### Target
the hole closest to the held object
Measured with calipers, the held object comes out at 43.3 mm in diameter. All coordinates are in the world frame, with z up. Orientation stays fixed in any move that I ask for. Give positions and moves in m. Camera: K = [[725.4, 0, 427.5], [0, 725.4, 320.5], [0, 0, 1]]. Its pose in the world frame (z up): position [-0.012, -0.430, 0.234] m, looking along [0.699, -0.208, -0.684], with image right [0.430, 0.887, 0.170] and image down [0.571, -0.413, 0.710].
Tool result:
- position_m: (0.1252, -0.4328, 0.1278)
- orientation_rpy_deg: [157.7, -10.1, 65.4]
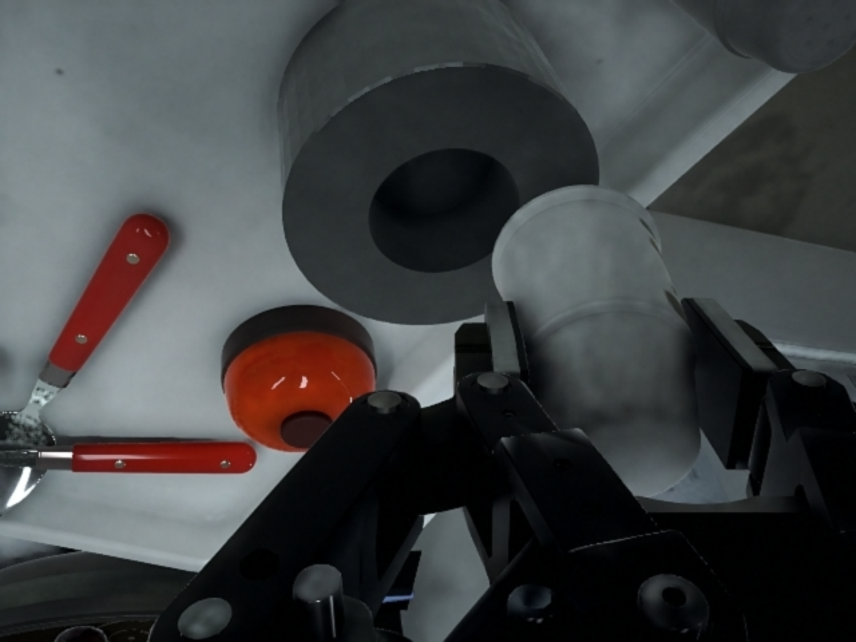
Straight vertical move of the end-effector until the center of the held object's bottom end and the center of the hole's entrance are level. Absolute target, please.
(0.1252, -0.4328, 0.0890)
